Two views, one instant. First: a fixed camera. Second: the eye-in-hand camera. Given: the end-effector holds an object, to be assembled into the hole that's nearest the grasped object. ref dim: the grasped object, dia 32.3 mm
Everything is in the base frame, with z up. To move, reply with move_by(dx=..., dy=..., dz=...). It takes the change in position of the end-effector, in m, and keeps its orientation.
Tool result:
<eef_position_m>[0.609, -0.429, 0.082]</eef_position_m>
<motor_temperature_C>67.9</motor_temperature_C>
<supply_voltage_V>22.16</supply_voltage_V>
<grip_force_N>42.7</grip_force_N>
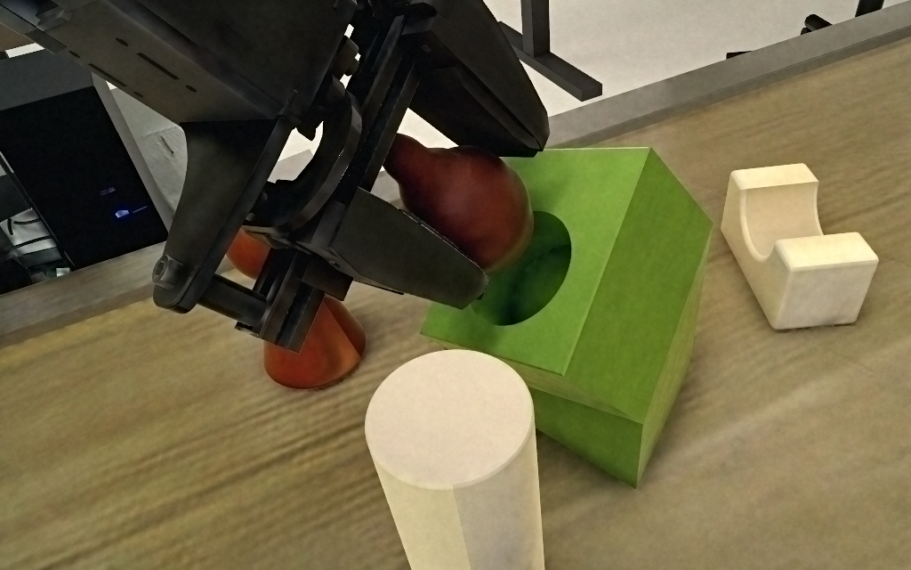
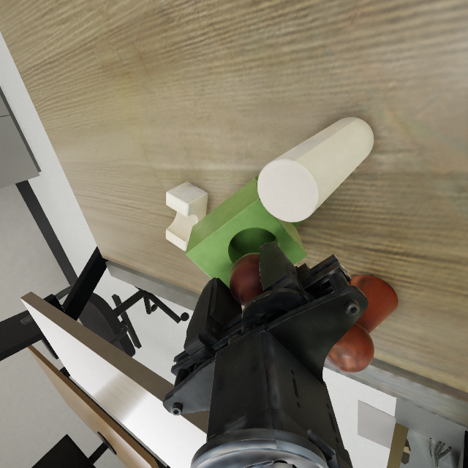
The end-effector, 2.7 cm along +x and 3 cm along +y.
move_by(dx=0.027, dy=0.030, dz=0.000)
